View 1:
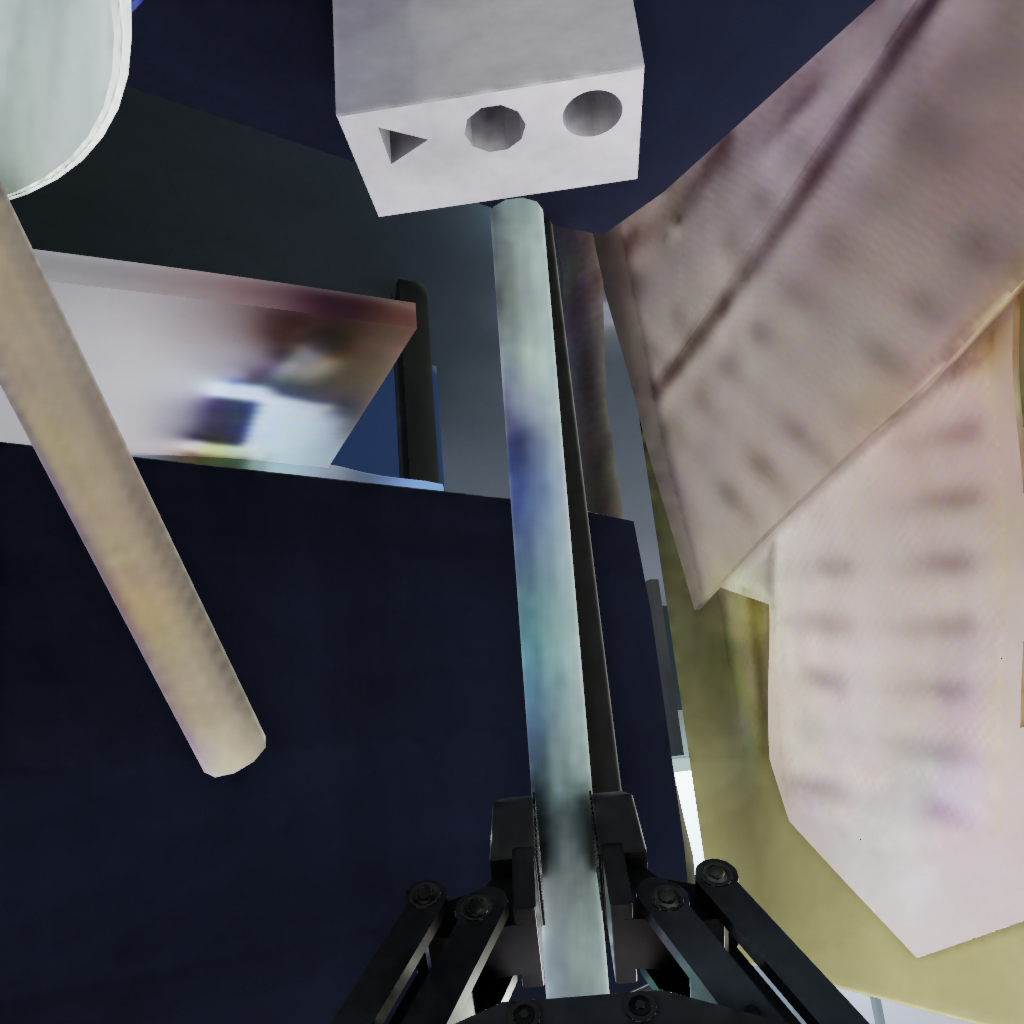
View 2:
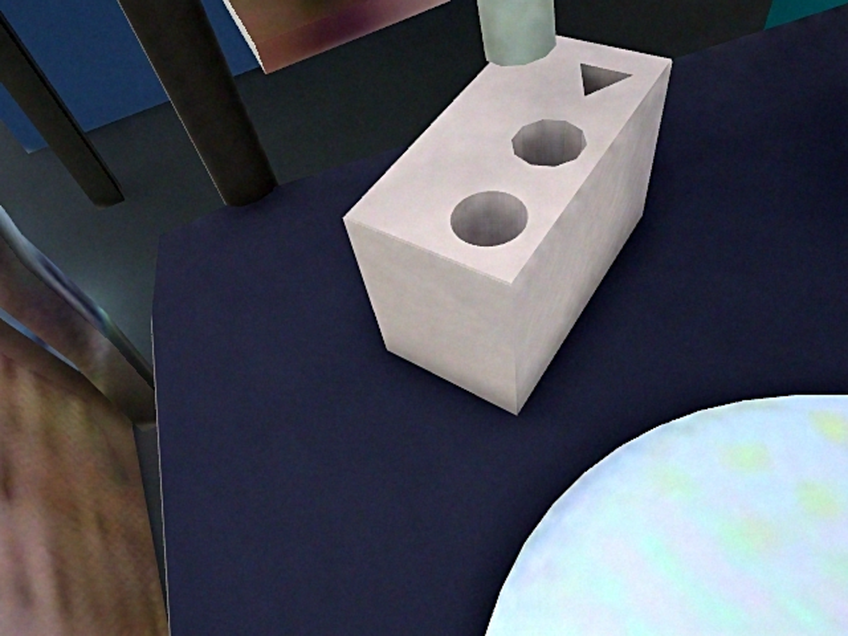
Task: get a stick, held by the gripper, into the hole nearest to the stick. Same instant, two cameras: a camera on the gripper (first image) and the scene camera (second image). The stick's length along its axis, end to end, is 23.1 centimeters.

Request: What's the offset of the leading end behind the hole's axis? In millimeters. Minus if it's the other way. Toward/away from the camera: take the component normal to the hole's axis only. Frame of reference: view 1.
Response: 5
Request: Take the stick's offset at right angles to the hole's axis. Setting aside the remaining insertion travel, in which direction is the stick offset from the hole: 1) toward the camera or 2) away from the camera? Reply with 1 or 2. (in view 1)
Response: 2
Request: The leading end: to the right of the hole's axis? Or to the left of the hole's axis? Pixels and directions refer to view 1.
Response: right
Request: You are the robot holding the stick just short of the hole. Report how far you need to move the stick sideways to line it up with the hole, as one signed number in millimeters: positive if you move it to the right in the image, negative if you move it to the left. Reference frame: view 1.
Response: -3 mm
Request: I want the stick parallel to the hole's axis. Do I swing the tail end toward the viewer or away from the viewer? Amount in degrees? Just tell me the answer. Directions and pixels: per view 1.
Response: toward, 7°
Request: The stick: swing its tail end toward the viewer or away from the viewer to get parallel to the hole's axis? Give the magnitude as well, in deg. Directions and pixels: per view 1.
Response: toward, 7°
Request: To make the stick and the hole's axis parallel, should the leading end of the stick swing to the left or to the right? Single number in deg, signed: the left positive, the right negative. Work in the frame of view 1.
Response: 1
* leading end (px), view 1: [516, 212]
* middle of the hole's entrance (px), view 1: [494, 129]
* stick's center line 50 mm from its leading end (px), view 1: [531, 408]
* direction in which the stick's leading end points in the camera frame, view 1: [-0.07, -0.98, 0.18]
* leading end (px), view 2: [519, 47]
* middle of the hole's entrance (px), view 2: [548, 142]
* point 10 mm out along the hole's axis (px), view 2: [549, 100]
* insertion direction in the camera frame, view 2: [0.14, 0.59, 0.80]
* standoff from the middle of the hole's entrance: 21 mm
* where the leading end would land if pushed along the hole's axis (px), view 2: [521, 144]
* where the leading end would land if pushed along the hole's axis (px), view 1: [508, 141]
